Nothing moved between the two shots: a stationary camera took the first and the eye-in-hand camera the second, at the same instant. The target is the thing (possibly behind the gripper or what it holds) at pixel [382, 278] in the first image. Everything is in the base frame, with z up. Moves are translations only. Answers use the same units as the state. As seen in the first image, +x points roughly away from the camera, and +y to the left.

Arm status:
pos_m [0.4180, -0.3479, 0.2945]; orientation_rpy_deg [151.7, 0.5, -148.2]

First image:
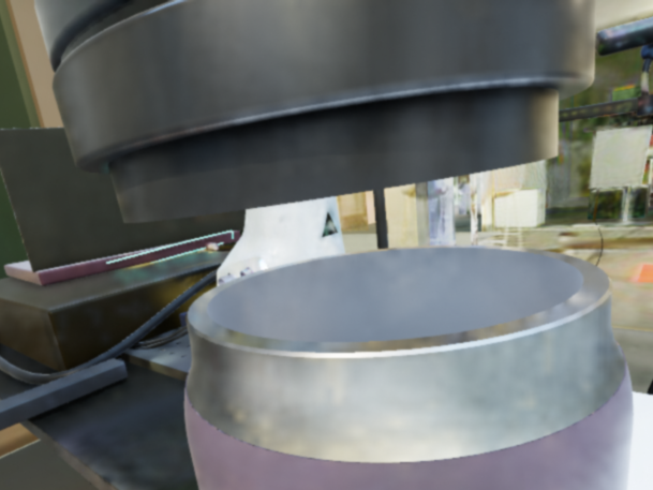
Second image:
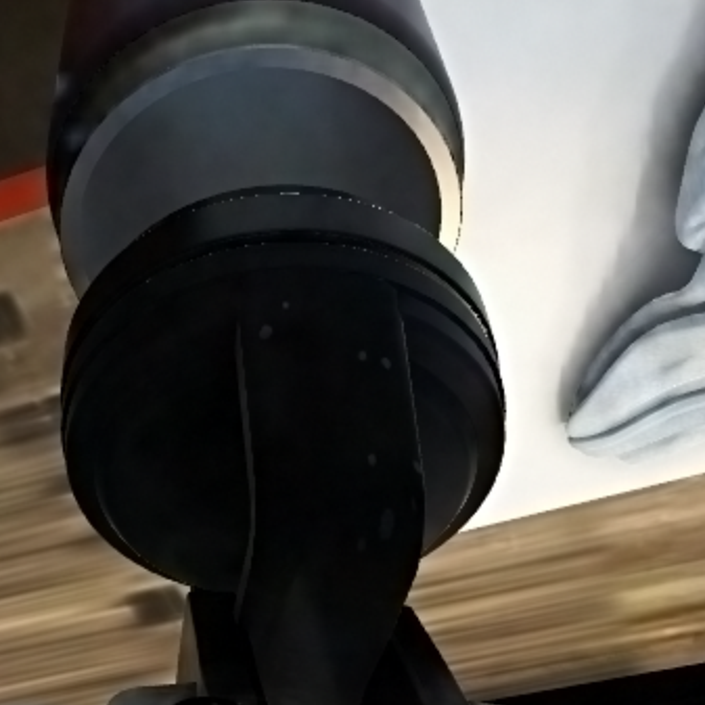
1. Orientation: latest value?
[151.7, 0.5, -148.2]

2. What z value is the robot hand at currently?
0.2945 m

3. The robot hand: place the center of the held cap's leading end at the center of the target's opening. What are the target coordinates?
[0.4259, -0.3549, 0.2755]

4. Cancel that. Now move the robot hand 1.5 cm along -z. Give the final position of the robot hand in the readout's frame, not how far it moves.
[0.4180, -0.3479, 0.2795]
